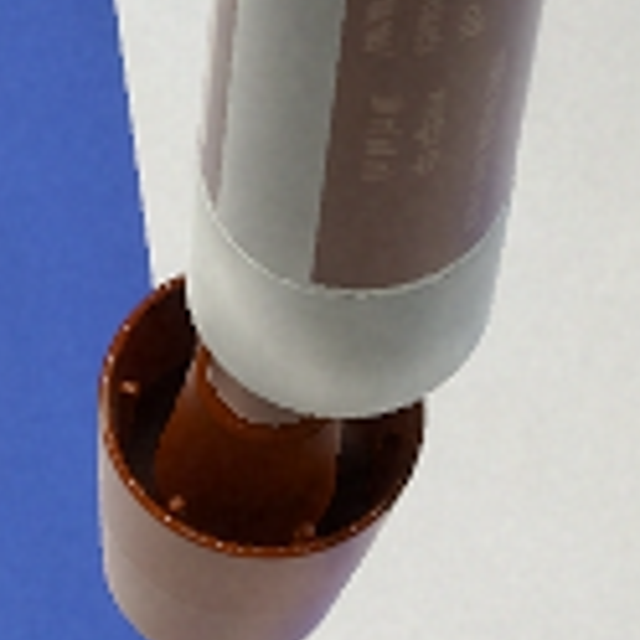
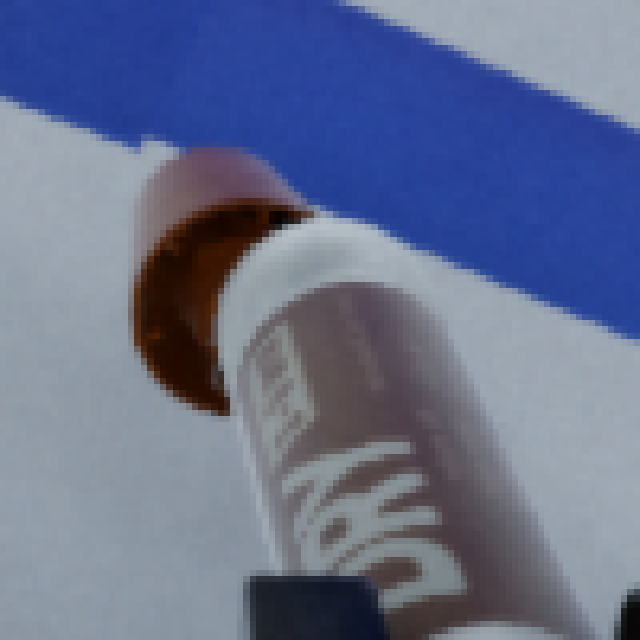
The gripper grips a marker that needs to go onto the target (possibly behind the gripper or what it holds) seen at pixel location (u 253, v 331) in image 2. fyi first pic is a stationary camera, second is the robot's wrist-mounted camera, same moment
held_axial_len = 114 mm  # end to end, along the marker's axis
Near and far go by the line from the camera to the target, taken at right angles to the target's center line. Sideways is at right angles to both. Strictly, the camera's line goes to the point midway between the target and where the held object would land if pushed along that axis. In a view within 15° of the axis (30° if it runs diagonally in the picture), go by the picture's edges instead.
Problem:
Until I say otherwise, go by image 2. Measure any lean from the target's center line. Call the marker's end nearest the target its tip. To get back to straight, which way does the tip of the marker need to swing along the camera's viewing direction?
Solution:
Toward the camera
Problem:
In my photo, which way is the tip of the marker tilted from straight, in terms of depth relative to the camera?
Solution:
Away from the camera
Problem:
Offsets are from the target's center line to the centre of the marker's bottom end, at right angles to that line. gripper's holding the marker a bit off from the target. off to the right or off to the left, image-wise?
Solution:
to the right
